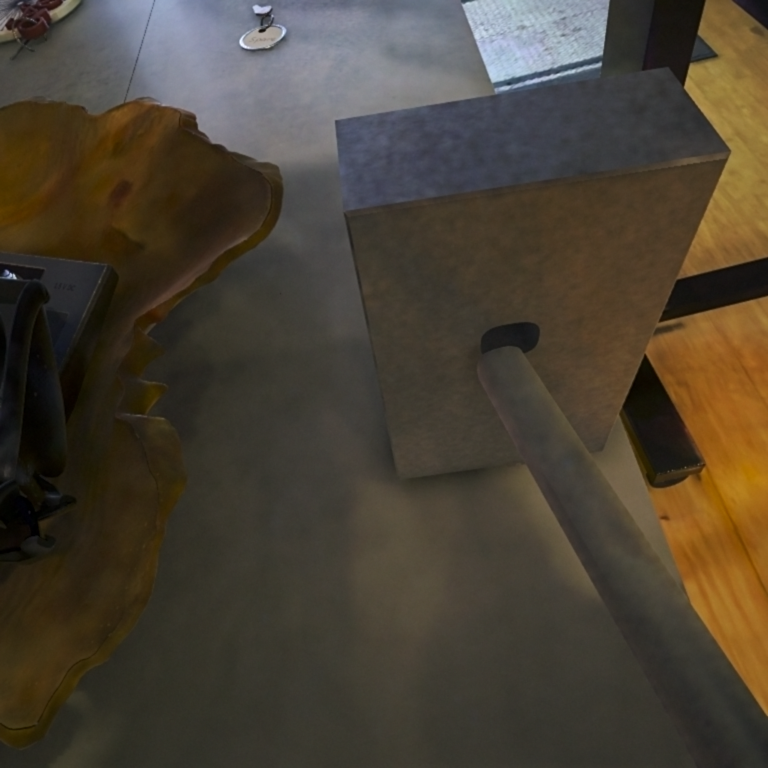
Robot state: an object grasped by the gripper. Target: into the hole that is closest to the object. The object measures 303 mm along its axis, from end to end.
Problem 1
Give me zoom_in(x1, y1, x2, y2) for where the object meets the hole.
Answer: zoom_in(370, 270, 600, 500)
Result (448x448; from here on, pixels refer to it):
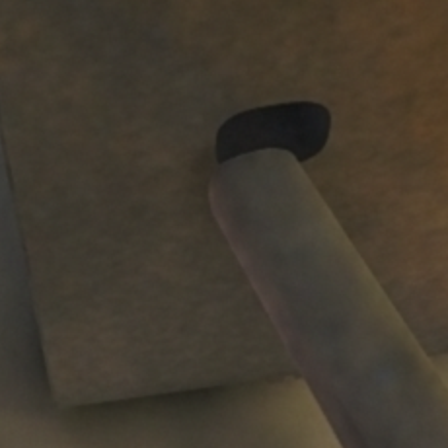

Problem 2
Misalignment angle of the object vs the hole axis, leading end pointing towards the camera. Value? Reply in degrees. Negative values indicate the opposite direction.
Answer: -13

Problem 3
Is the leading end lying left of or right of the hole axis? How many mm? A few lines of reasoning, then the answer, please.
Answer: Leading end at (250, 179), hole at (272, 138)
Gap along the axis ≈ 5.3 mm
Pushed straight in, it lands at (240, 143)
Its miss has a component of 32.4 px left
Scale that way ≈ 8.65 px/mm
Offset = 32.4 / 8.65 = 3.7 mm
Final answer: 3.7 mm left

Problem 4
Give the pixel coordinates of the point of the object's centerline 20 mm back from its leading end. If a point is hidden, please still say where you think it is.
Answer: (319, 294)

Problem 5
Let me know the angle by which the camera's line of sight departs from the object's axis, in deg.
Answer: 43
